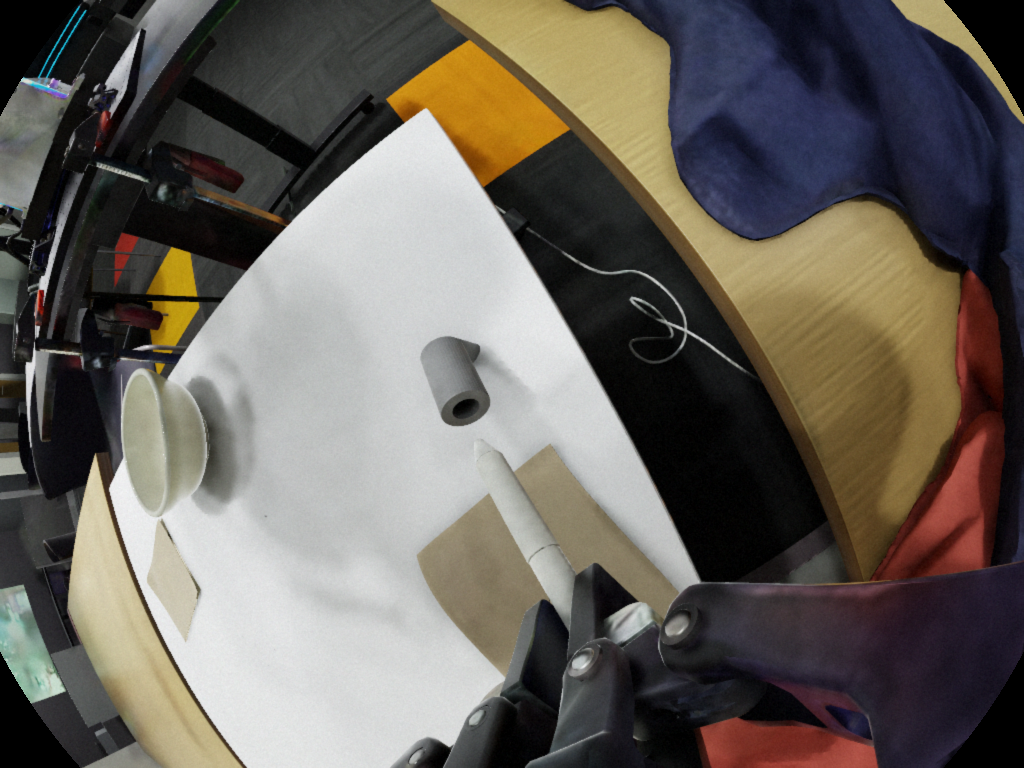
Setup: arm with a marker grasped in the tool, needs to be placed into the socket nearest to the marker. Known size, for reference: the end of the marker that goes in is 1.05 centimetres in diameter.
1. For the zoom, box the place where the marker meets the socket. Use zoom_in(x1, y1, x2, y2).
zoom_in(360, 330, 560, 530)
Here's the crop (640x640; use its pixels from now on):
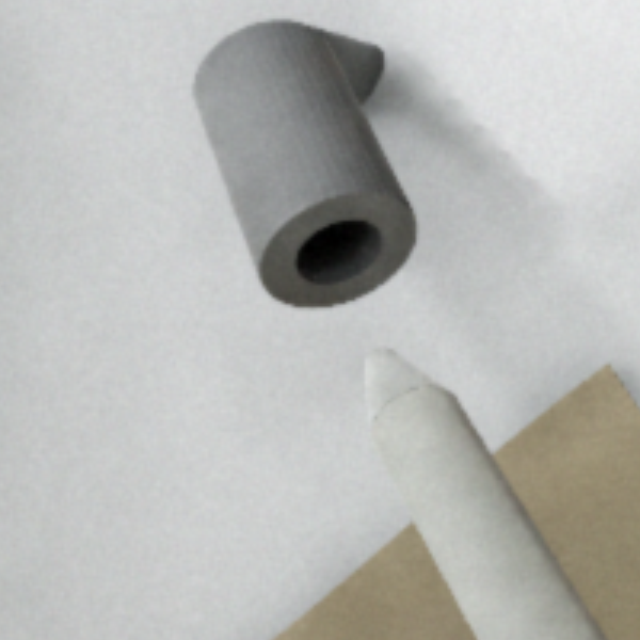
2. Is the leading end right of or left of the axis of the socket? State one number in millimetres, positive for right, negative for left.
-0.7
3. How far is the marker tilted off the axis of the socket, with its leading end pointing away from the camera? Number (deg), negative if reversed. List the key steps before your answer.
If it were straight, the marker would be seen about 56° from end-on
It's seen about 47° from end-on
Its back end leans 56 - 47 = 9° toward the camera, so its leading end points away from the camera
Final answer: 9
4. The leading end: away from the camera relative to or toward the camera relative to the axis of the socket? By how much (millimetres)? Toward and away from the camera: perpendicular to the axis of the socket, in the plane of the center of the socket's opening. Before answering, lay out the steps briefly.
Leading end at (378, 356), socket at (339, 252)
Gap along the axis ≈ 23.1 mm
Pushed straight in, it lands at (317, 215)
Its miss has a component of 42.8 px toward the camera
Scale that way ≈ 4.94 px/mm
Offset = 42.8 / 4.94 = 8.7 mm
Final answer: Toward, 8.7 mm
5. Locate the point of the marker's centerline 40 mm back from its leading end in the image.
(531, 622)
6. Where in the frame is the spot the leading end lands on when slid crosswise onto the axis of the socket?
(400, 389)
